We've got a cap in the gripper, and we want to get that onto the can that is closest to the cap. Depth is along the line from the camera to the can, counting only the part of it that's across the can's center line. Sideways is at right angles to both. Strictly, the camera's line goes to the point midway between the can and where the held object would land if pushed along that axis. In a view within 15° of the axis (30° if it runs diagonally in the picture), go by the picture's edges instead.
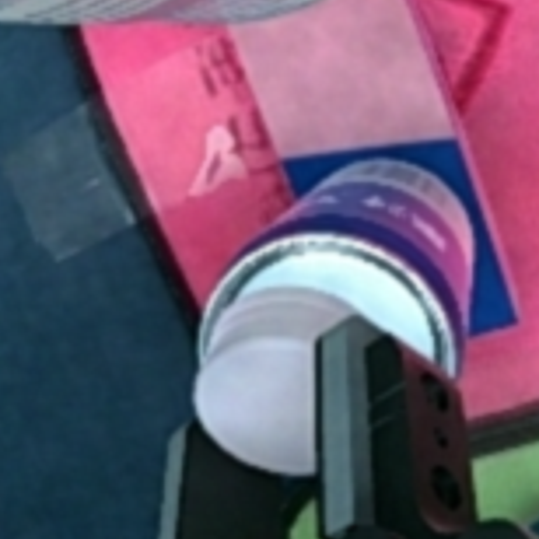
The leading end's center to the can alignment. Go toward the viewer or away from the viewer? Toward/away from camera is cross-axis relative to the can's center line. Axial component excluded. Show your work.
Leading end at (298, 357), can at (325, 359)
Gap along the axis ≈ 11.2 mm
Pushed straight on, it lands at (311, 336)
Its miss has a component of 12.4 px toward the viewer
Scale that way ≈ 4.68 px/mm
Offset = 12.4 / 4.68 = 2.6 mm
So: Away
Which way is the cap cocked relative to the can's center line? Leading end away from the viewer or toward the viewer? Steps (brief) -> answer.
If it were straight, the cap would be seen about 25° from end-on
It's seen about 42° from end-on
Its tail end leans 42 - 25 = 17° away from the viewer, so its leading end points toward the viewer
So: Toward
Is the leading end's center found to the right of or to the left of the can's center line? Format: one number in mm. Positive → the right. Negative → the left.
-4.6
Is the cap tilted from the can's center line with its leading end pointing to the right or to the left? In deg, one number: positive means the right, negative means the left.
-11
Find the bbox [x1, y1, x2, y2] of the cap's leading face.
[212, 284, 387, 420]
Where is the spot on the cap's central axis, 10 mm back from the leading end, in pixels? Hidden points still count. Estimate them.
(289, 395)
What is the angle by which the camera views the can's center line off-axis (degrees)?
24 degrees
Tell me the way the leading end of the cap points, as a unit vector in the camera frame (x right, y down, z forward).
[0.11, -0.70, 0.70]
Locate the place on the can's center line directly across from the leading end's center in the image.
(314, 381)
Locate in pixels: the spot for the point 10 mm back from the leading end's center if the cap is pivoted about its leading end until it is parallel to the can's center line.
(285, 378)
